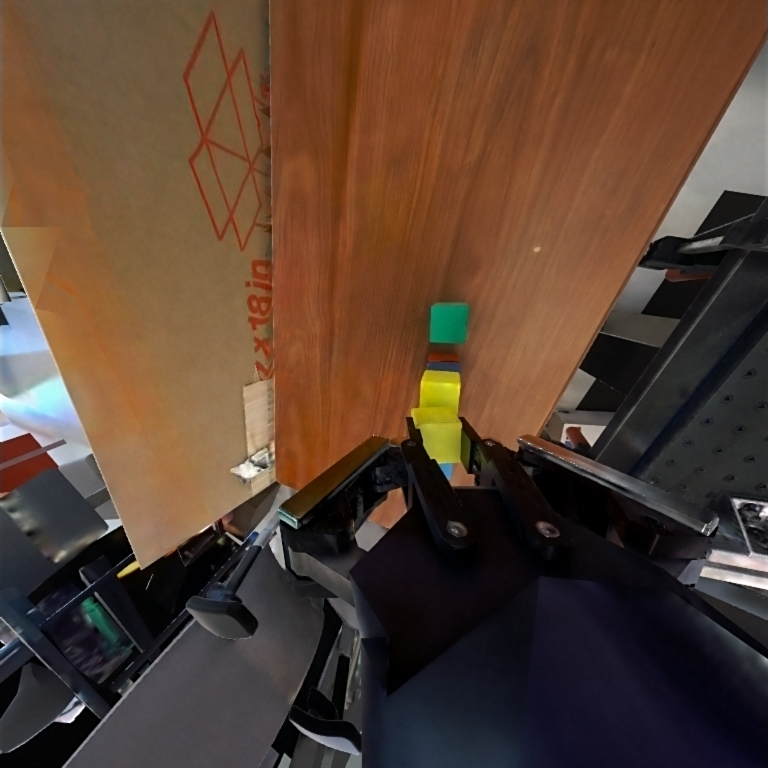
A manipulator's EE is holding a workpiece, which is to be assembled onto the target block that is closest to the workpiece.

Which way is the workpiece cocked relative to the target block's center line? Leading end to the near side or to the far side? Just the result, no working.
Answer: Far side
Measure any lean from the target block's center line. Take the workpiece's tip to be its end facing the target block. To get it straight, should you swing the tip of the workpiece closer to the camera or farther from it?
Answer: closer
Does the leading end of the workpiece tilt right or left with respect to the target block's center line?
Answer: Left
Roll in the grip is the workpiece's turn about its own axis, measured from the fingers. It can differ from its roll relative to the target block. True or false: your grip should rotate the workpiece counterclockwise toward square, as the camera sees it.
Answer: False
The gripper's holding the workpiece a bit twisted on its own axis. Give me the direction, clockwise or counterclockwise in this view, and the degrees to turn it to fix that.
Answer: Clockwise, 3°
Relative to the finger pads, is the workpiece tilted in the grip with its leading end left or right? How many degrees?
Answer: 1 degree left
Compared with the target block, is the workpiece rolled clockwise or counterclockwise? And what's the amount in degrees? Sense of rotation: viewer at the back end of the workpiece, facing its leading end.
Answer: 4 degrees counterclockwise
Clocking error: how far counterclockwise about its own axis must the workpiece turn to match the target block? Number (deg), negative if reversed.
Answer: -4
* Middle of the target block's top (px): [437, 419]
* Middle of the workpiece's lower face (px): [430, 424]
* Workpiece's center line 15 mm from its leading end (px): [434, 433]
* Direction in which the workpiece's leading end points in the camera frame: [0.01, -0.22, 0.97]
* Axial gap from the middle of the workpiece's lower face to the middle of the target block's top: 8 mm
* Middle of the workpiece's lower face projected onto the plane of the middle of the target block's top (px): [431, 419]
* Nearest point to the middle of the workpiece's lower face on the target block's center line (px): [436, 424]
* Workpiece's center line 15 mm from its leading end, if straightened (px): [428, 436]
